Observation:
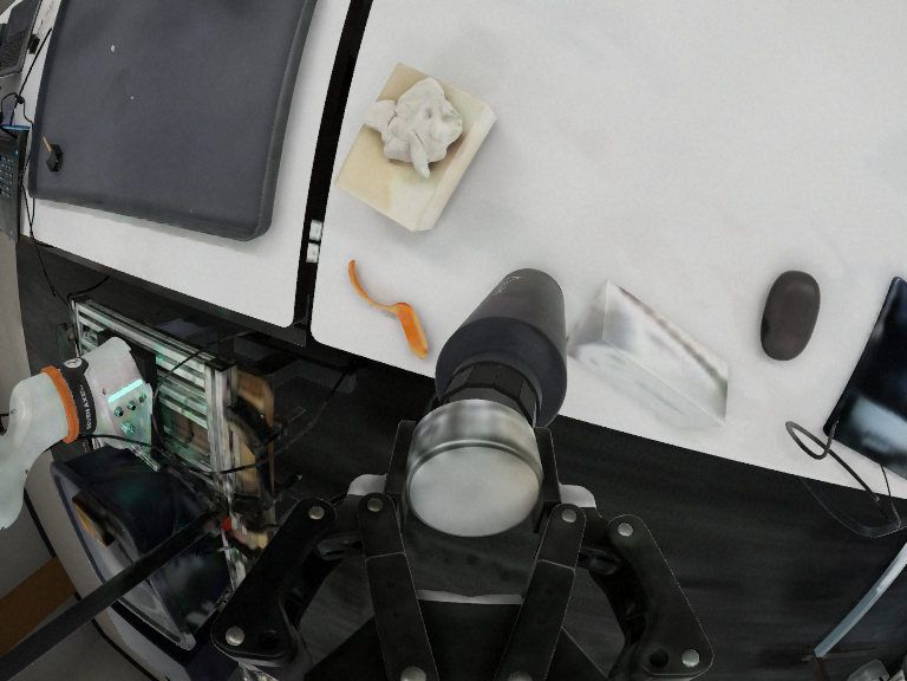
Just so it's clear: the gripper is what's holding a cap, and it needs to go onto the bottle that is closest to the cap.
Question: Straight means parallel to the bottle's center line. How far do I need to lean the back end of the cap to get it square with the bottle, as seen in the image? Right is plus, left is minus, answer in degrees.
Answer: -15°
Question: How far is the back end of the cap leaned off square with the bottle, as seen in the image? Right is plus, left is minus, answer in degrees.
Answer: 15°
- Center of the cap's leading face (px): (473, 452)
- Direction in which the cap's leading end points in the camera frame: [0.02, -0.41, 0.91]
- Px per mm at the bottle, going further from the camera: 2.1
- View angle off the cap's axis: 39 deg
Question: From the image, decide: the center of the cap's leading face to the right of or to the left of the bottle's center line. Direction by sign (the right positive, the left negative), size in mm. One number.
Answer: 0
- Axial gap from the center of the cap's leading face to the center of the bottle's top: 14 mm
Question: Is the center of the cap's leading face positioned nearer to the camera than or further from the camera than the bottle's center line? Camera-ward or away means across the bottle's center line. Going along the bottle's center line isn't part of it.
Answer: Further
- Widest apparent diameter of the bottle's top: 104 px
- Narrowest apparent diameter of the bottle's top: 88 px
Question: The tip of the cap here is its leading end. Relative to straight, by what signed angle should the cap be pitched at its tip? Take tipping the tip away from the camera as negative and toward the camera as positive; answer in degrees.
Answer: -3°
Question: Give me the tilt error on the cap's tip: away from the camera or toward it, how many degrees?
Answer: Toward the camera, 3°
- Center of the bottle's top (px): (481, 431)
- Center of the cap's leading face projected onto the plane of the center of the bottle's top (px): (479, 435)
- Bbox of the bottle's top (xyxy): [431, 383, 533, 473]
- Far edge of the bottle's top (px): (465, 470)
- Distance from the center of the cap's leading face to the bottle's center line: 2 mm
